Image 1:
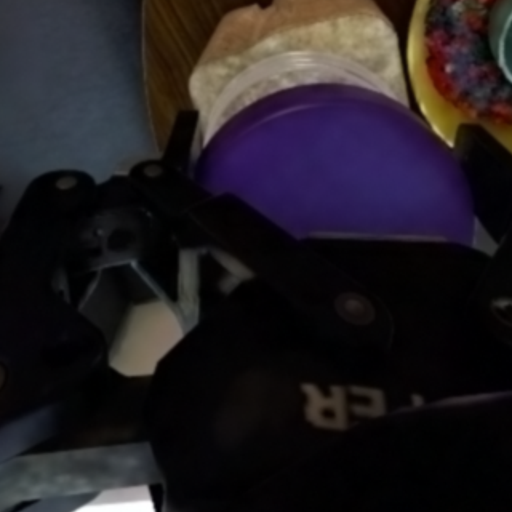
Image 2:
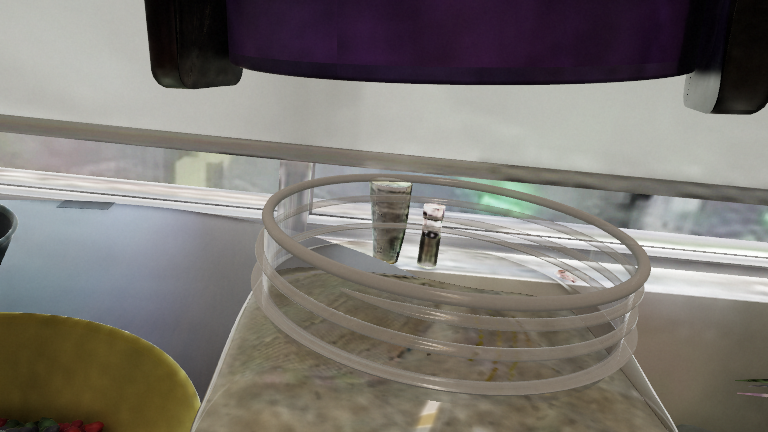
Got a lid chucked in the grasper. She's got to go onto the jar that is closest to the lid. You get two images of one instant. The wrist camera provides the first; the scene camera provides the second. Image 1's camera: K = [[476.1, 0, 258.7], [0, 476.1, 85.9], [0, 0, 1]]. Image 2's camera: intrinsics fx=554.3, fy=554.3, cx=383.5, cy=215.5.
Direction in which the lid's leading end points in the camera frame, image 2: [0.00, 0.94, 0.35]
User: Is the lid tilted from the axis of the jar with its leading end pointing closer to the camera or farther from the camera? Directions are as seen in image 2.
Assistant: Farther
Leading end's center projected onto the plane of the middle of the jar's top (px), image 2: [433, 216]
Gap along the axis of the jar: 35.8 mm
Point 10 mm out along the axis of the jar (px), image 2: [455, 175]
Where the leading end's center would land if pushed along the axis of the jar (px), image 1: [316, 163]
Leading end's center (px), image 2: [453, 58]
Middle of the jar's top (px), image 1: [307, 166]
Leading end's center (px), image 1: [321, 216]
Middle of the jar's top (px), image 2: [449, 216]
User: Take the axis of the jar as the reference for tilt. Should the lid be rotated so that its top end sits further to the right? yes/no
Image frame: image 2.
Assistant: yes
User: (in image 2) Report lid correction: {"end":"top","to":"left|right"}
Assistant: {"end":"top","to":"right"}
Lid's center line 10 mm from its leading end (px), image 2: [456, 8]
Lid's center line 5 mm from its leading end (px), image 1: [324, 225]
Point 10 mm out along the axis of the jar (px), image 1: [308, 179]
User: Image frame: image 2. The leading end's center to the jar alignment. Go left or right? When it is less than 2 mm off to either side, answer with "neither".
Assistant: Right
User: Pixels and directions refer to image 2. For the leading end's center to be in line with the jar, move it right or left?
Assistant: Right
